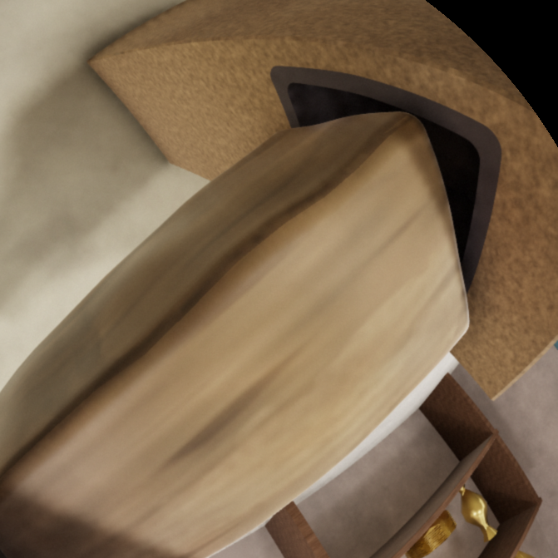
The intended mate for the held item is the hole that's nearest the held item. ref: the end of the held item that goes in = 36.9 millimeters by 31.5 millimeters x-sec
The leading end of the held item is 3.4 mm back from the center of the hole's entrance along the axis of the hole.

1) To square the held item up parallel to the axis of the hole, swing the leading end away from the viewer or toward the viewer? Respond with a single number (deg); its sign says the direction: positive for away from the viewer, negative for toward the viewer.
0
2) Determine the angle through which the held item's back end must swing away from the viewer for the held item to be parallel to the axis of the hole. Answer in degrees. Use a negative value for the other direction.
0
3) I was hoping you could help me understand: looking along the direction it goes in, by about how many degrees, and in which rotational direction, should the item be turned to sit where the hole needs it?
23° clockwise
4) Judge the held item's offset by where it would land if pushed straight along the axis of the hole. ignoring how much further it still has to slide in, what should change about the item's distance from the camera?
make it farther
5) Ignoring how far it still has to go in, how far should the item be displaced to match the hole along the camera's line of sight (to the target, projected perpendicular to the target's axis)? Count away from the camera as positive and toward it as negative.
+1.9 mm
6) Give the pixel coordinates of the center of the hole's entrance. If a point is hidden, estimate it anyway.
[382, 198]
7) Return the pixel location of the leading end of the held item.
[385, 215]
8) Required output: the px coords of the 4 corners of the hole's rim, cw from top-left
[281, 77], [485, 147], [443, 317], [327, 228]
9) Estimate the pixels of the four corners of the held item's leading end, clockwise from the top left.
[280, 125], [424, 107], [473, 330], [359, 272]
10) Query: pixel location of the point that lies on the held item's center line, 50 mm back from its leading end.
[159, 418]
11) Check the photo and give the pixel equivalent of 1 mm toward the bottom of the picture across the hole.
6.0
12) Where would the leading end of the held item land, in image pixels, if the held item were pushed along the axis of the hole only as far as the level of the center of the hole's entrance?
[396, 205]
